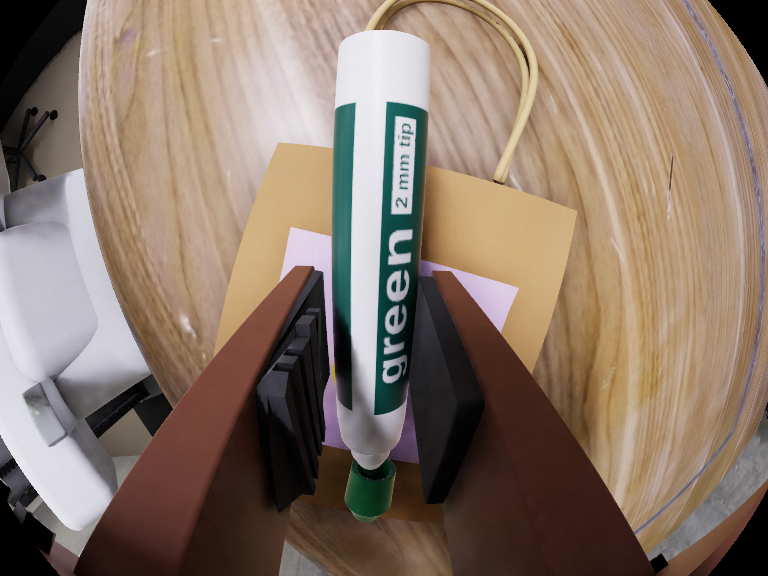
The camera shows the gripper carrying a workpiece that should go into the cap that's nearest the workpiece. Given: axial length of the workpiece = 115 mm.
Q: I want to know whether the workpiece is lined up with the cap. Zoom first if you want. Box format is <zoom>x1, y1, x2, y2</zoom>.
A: <zoom>280, 360, 450, 530</zoom>
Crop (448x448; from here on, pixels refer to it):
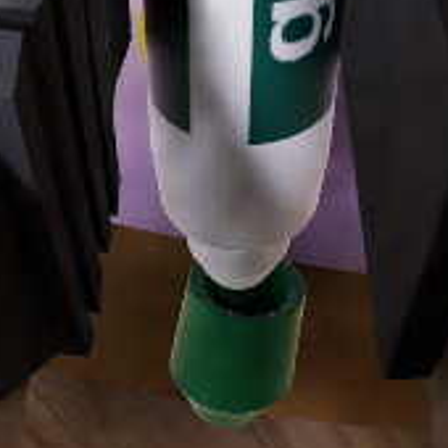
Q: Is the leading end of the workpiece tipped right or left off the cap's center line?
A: Right
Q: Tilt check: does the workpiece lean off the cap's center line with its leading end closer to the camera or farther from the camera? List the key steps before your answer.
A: Leading end at (237, 297)
30 mm back along its center line: (240, 135)
If it were straight, that would be at (270, 104)
The difference has a component of 30.0 px closer to the camera
At about 4.94 px/mm, that's 30.0 / 4.94 = 6.1 mm
Its tail end leans asin(6.1 / 30) = 12° that way, so its leading end points farther from the camera
=> Farther
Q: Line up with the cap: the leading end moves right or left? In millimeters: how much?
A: Right, 1.0 mm
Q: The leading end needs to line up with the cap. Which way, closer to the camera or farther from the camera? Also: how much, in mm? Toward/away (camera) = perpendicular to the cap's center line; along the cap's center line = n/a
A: Farther, 6.2 mm
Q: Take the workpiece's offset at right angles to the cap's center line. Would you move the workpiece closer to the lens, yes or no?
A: No
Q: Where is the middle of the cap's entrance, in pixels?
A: (247, 282)
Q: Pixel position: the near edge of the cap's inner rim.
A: (242, 313)
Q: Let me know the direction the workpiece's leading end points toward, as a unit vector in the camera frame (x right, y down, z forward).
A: [-0.04, 0.94, 0.35]
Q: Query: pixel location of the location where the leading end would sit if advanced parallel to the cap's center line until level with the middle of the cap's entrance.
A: (234, 312)
